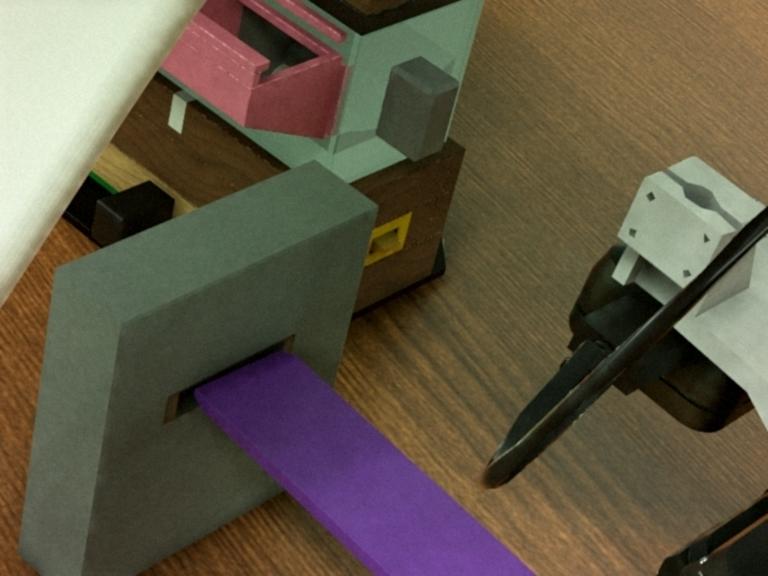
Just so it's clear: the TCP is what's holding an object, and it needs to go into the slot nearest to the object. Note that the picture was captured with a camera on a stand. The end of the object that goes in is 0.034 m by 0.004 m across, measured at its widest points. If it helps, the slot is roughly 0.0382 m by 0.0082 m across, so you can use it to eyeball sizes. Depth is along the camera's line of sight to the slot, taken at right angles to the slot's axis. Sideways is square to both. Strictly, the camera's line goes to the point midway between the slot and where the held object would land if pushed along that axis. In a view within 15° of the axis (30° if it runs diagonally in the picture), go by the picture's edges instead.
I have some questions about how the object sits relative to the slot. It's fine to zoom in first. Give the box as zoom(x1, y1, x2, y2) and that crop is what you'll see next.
zoom(150, 106, 620, 576)
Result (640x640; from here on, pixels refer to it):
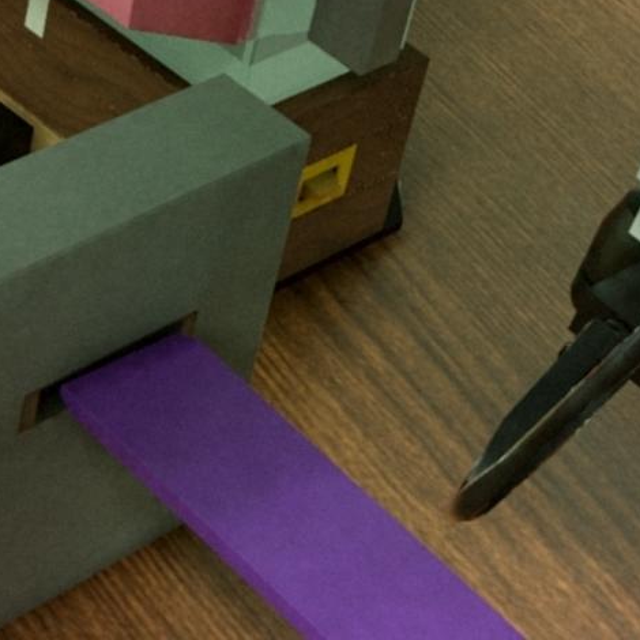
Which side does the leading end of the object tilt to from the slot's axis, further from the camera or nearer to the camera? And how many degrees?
nearer, 4°
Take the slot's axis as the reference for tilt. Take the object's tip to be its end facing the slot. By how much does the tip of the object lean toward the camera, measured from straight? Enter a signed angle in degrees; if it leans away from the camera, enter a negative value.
4°
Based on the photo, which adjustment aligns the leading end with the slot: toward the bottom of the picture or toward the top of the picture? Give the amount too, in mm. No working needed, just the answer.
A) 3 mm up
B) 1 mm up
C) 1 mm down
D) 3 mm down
D
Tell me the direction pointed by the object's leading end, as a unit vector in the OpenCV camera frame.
[-0.69, -0.60, 0.40]
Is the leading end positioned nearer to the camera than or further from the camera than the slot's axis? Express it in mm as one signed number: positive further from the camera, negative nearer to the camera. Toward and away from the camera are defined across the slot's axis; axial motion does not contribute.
-3
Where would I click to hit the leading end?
(119, 360)
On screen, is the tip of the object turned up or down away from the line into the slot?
up
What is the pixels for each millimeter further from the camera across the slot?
2.5
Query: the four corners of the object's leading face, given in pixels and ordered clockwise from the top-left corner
(59, 384), (180, 329), (177, 338), (56, 393)
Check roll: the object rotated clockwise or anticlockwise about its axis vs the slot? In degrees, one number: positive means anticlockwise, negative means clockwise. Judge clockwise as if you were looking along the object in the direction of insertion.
-3
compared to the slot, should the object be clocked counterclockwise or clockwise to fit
counterclockwise
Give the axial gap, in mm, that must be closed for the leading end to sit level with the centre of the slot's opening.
2 mm
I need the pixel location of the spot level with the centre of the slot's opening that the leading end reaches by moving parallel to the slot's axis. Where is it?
(113, 355)
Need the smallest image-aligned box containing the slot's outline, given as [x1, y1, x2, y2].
[33, 319, 183, 423]
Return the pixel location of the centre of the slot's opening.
(110, 370)
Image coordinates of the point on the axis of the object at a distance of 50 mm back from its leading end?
(299, 528)
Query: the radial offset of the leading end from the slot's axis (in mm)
4 mm
